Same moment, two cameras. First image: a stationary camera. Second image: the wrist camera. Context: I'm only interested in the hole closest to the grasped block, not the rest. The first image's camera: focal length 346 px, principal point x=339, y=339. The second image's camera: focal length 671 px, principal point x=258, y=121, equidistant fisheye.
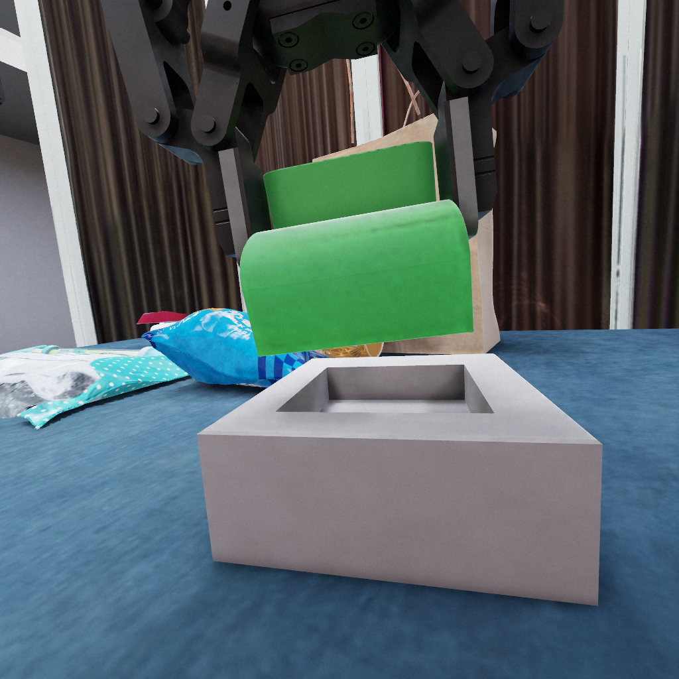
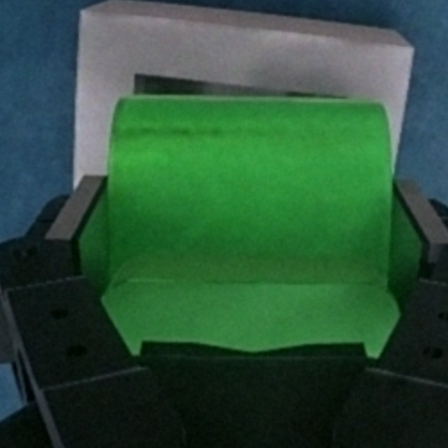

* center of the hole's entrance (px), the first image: x=386, y=383
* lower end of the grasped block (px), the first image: x=365, y=317
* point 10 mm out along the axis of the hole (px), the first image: x=385, y=358
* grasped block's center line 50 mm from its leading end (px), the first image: x=344, y=171
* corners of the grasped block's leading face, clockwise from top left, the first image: x=301, y=308, x=437, y=290, x=474, y=332, x=257, y=357
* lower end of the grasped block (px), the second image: x=247, y=212
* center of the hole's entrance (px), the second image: x=231, y=187
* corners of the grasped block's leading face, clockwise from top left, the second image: x=132, y=94, x=366, y=98, x=356, y=319, x=135, y=317
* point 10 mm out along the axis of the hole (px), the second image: x=228, y=200
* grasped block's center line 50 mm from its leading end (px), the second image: x=250, y=267
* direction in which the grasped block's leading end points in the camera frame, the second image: [-0.02, -0.08, 1.00]
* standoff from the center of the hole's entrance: 26 mm
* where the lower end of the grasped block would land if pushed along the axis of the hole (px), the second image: x=253, y=178
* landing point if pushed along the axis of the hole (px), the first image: x=369, y=386
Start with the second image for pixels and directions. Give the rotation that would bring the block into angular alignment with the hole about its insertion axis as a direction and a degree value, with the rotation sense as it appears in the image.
clockwise 5 deg
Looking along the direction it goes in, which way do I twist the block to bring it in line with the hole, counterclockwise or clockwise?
Twist it 5° clockwise.
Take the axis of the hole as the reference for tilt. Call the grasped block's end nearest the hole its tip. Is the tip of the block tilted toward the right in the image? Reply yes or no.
no
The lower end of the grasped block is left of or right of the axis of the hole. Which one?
right
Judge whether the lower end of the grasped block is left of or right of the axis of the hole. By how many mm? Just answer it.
right, 6 mm
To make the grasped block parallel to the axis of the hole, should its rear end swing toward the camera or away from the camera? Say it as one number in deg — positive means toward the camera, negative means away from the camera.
-11
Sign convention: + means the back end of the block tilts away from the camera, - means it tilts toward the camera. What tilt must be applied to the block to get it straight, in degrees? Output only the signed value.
+11
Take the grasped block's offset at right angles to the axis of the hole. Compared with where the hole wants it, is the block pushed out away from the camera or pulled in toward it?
Pulled in
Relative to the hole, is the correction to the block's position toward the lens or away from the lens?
Away from the lens
